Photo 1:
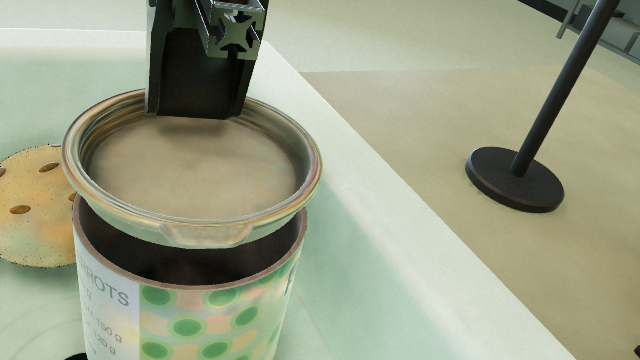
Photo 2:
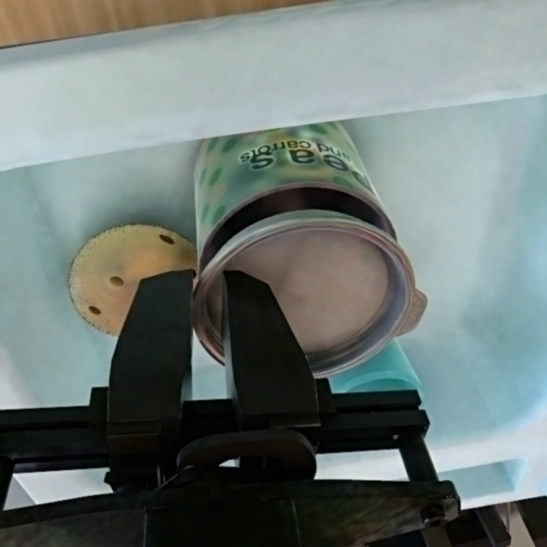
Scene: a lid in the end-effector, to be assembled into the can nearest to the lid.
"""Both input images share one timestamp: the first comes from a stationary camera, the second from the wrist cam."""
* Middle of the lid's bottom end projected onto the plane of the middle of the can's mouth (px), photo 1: [196, 200]
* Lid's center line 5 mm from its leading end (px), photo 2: [303, 301]
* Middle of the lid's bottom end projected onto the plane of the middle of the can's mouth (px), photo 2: [295, 269]
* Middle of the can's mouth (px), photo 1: [196, 203]
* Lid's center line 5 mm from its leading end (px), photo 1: [199, 157]
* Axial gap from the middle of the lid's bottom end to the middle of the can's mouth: 9.8 mm
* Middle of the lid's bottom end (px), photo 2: [300, 290]
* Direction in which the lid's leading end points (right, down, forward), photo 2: [-0.12, -0.65, 0.75]
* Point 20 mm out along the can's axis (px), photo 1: [202, 143]
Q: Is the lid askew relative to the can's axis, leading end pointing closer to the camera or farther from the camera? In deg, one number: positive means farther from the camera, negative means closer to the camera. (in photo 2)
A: 0
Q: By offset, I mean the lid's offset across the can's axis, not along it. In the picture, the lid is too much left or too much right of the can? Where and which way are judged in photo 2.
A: Too much left
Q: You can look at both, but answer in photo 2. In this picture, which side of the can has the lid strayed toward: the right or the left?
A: It has strayed toward the left.
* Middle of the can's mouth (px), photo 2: [299, 268]
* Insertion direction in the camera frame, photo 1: [-0.21, 0.79, 0.57]
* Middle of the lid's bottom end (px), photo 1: [198, 172]
